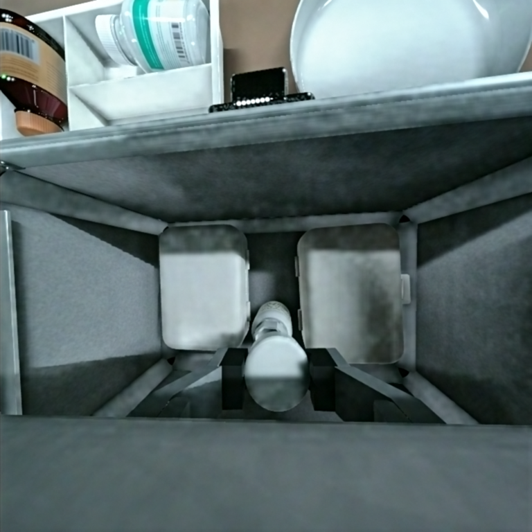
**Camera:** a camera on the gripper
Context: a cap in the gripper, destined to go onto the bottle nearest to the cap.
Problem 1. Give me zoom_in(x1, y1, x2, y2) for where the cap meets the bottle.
zoom_in(190, 270, 340, 420)
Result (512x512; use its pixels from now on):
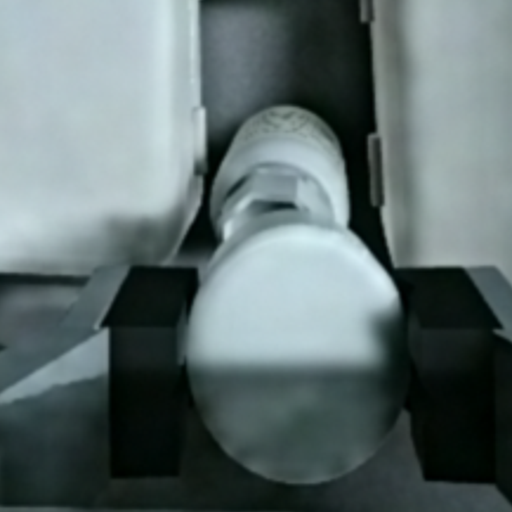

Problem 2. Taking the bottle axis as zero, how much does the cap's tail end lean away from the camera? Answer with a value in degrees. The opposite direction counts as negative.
-16

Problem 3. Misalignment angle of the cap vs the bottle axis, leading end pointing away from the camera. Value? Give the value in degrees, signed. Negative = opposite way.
16

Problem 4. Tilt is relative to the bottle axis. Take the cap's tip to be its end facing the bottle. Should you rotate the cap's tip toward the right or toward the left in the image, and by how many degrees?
Toward the right, 4°

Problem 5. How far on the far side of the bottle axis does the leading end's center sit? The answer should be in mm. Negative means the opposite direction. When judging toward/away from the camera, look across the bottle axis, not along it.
-4.6

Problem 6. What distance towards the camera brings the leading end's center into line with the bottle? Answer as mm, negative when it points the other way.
-4.6

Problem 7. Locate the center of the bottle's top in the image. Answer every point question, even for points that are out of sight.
x=271, y=249

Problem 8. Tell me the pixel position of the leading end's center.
x=293, y=312

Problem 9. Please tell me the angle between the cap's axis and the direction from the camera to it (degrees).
17

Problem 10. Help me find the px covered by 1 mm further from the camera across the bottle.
4.8

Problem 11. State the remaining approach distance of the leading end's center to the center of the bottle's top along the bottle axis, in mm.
25.9 mm

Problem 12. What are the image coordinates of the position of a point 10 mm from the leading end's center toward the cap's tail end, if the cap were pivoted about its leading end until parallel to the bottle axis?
x=289, y=358

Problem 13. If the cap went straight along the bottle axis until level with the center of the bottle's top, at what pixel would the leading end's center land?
x=299, y=231
